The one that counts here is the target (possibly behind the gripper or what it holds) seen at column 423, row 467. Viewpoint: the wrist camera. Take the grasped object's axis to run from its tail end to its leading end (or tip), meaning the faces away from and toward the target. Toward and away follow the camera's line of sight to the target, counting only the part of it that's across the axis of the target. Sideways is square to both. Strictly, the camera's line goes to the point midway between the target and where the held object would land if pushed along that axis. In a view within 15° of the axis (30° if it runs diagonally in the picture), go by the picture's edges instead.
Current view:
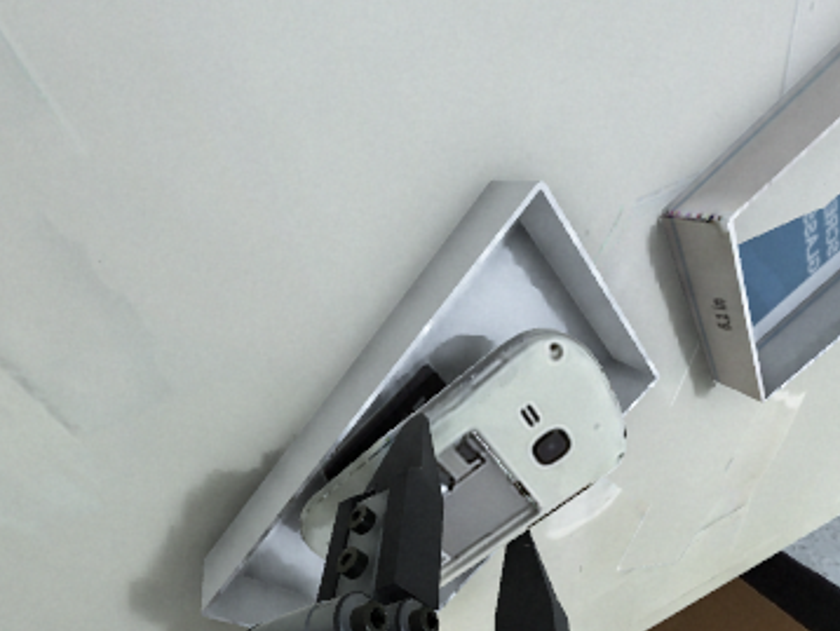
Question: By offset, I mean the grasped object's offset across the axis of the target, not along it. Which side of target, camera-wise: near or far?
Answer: Near.

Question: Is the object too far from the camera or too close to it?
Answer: Too close to the camera, by 2.7 mm.

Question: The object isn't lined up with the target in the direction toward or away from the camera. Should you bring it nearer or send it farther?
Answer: Farther

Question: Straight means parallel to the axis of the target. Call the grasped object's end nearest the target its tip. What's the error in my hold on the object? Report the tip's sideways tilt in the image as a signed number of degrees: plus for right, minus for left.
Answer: 8°

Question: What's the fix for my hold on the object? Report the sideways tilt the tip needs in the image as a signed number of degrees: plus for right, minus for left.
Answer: -8°

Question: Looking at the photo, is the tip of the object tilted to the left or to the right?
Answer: To the right.

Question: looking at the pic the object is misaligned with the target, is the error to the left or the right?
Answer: to the right
